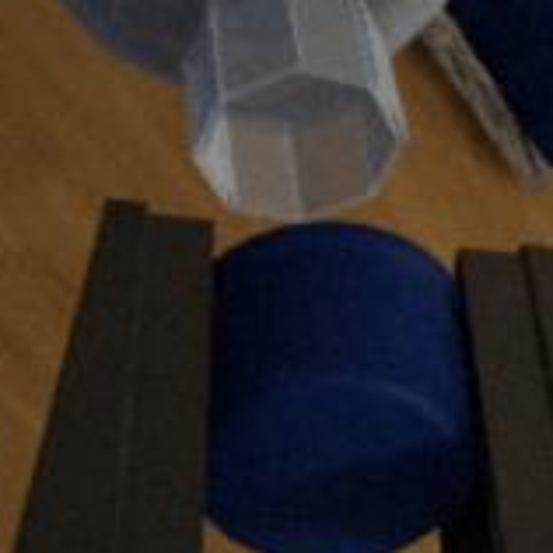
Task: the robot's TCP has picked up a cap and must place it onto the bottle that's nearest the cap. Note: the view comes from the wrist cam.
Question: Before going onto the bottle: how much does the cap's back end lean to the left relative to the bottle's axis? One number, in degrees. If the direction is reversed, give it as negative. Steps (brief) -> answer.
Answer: Leading end at (324, 335)
20 mm back along its center line: (330, 463)
If it were straight, that would be at (347, 476)
The difference has a component of 14.2 px to the left
At about 9.39 px/mm, that's 14.2 / 9.39 = 1.5 mm
Its back end leans asin(1.5 / 20) = 4° that way, so its leading end points to the right
Answer: 4
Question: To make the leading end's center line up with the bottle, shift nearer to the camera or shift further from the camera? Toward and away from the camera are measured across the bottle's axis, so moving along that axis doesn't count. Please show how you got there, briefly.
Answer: Leading end at (324, 335), bottle at (300, 148)
Gap along the axis ≈ 29.9 mm
Pushed straight on, it lands at (296, 161)
Its miss has a component of 12.2 px further from the camera
Scale that way ≈ 5.71 px/mm
Offset = 12.2 / 5.71 = 2.1 mm
Answer: Nearer
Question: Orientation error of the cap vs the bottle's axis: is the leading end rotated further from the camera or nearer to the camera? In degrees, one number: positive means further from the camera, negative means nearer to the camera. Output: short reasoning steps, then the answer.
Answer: Leading end at (324, 335)
20 mm back along its center line: (330, 463)
If it were straight, that would be at (347, 476)
The difference has a component of 13.6 px nearer to the camera
At about 5.36 px/mm, that's 13.6 / 5.36 = 2.5 mm
Its back end leans asin(2.5 / 20) = 7° that way, so its leading end points further from the camera
Answer: 7
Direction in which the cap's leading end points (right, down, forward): [-0.07, -0.67, 0.74]
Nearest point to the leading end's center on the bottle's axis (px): (329, 322)
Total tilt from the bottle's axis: 8°
